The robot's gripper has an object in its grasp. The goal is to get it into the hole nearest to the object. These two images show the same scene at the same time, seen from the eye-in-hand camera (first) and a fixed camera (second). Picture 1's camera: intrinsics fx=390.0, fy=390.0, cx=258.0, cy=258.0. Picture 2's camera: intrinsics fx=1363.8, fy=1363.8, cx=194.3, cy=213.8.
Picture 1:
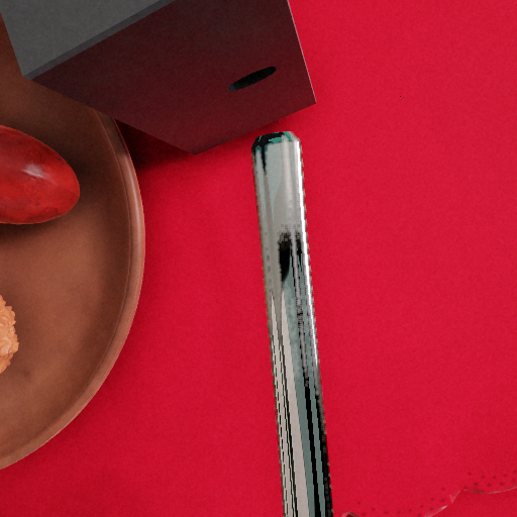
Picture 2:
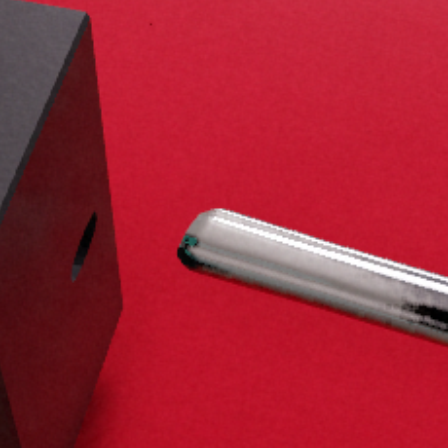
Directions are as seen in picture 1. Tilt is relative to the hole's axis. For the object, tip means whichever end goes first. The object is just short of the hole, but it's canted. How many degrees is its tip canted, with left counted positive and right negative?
-14°
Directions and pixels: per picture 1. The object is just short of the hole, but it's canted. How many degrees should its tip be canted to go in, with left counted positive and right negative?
+14°
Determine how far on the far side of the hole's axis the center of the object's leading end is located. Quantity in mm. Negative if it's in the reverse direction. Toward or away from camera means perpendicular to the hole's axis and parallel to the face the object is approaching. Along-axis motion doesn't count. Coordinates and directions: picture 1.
-6.1
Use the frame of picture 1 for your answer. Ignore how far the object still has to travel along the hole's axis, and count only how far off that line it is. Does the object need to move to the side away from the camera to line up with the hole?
Yes
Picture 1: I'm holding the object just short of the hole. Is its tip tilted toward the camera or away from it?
Away from the camera.
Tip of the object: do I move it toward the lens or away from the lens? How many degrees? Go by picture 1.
Toward the lens, 8°
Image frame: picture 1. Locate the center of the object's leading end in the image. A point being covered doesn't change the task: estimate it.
(274, 135)
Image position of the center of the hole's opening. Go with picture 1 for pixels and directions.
(251, 79)
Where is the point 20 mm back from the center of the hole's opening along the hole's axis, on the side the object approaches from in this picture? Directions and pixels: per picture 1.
(280, 164)
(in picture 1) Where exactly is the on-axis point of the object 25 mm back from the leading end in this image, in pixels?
(283, 256)
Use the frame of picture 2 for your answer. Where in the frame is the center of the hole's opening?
(84, 246)
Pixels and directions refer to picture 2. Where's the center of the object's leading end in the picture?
(190, 234)
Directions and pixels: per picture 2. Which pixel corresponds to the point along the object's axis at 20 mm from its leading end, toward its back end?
(324, 276)
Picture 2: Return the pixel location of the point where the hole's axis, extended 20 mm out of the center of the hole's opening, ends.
(222, 274)
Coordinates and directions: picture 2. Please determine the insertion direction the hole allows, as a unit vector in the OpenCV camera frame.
[-0.97, -0.19, 0.17]
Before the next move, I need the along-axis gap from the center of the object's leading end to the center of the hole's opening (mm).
15.2
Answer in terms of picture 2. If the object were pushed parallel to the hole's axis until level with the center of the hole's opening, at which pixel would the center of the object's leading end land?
(83, 212)
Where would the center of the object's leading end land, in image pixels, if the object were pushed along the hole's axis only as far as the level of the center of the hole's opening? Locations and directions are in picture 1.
(250, 65)
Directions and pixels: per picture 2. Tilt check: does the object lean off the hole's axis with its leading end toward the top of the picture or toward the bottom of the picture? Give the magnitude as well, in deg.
6 degrees up
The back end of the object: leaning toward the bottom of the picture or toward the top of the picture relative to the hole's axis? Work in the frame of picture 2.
down
